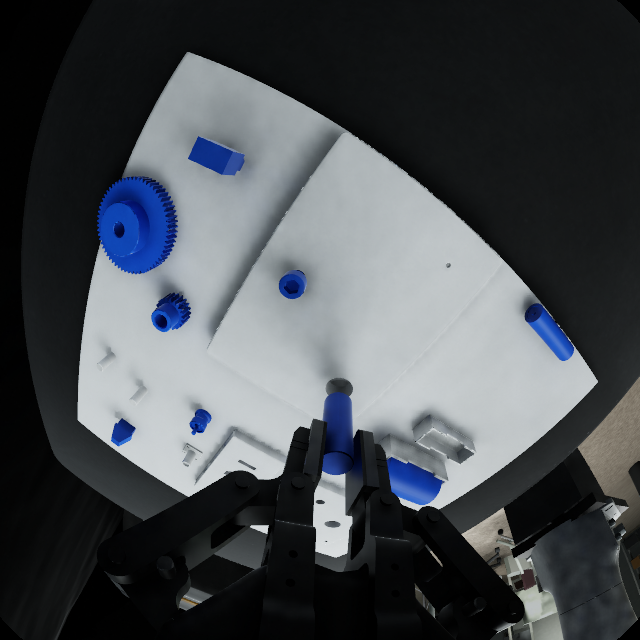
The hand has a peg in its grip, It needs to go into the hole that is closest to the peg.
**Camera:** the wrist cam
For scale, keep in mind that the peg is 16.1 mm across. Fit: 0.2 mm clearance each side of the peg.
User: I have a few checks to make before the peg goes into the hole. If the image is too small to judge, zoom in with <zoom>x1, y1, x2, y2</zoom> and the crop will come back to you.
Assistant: <zoom>270, 340, 440, 510</zoom>
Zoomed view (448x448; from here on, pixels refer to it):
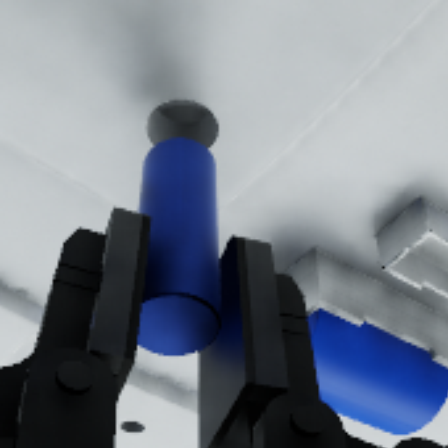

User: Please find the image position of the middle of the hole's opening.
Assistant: (182, 129)

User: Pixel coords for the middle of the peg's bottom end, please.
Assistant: (179, 167)

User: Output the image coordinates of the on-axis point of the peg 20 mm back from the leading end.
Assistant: (177, 223)

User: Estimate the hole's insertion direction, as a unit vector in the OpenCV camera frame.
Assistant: [0.10, -0.42, 0.90]

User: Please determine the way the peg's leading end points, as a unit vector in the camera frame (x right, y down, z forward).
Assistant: [0.07, -0.32, 0.95]

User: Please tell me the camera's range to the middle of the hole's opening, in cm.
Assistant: 18.6 cm

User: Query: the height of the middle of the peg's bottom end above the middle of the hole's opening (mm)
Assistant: 13.5

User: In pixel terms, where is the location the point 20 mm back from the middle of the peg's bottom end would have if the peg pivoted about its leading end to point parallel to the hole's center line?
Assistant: (173, 231)

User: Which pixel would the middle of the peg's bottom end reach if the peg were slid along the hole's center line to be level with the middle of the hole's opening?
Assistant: (182, 130)

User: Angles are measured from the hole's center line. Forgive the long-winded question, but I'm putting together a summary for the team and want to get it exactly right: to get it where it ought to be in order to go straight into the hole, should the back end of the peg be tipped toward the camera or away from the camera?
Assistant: Away

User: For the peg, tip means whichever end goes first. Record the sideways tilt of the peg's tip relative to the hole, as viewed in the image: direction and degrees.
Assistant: Left, 2°

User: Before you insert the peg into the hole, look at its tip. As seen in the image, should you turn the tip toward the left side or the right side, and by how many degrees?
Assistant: The right side, 2 degrees
